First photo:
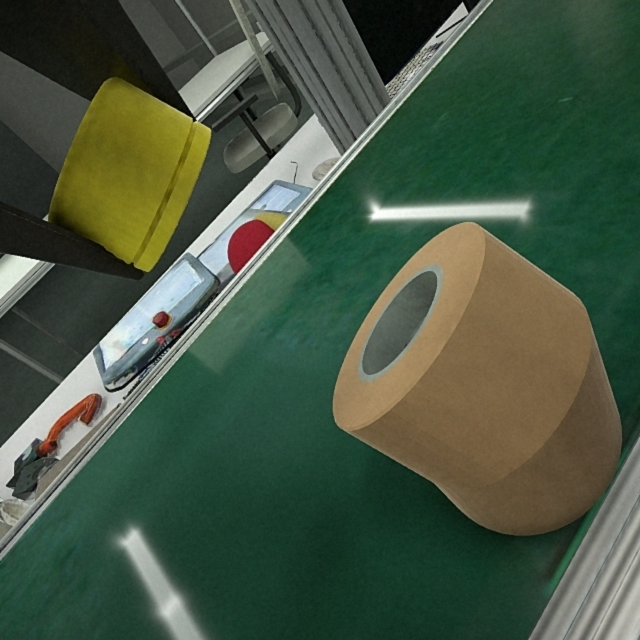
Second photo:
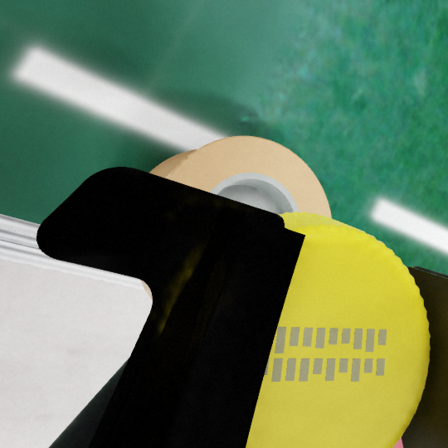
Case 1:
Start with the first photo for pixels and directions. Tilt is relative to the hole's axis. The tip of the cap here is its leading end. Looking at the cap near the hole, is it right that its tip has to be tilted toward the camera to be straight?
Yes
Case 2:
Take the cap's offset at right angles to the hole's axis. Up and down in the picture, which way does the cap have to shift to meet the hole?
Up
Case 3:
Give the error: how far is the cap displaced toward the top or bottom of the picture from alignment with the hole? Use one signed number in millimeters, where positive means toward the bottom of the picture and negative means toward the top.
+4.1 mm
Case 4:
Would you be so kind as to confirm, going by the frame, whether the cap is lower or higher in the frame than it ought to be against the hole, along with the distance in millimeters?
Lower, 4.1 mm
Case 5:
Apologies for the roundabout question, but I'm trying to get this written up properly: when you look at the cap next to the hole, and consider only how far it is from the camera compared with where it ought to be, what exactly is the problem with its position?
It's too close to the camera
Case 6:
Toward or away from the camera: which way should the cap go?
Away from the camera
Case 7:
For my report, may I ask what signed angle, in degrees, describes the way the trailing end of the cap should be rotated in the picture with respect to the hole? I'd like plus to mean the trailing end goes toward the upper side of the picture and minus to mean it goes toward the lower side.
+7°
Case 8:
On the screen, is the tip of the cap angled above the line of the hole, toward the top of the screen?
Yes
